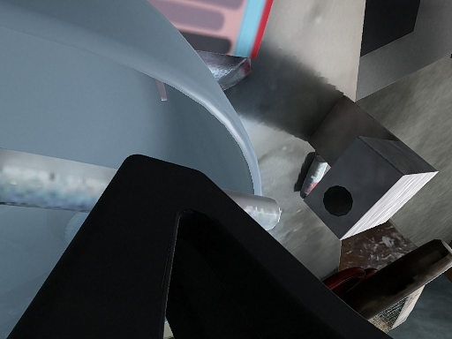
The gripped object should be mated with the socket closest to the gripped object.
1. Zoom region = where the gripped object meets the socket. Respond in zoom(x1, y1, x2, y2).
zoom(220, 80, 410, 270)
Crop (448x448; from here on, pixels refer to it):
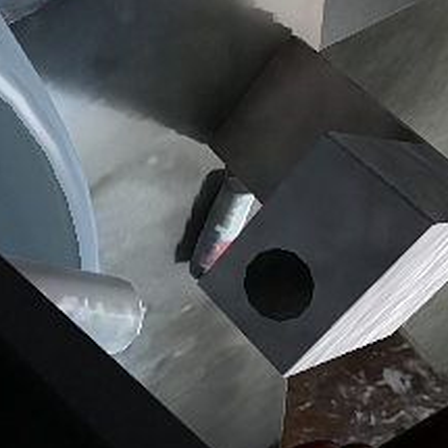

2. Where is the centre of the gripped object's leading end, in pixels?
[122, 316]

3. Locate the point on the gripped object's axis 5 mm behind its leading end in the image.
[84, 311]

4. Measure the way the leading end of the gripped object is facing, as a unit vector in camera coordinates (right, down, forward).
[0.78, 0.18, 0.59]

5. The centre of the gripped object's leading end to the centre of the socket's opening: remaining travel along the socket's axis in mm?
34.4 mm

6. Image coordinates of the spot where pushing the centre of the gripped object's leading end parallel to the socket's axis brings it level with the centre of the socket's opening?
[277, 285]

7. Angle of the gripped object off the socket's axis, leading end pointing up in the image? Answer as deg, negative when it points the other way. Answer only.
-13.5

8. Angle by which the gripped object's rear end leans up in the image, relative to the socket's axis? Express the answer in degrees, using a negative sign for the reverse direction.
13.5

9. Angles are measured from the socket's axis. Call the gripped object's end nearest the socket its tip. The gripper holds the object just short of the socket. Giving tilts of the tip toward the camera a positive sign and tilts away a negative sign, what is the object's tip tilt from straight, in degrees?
+6.7°

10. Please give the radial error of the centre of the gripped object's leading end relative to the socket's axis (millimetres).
0.1
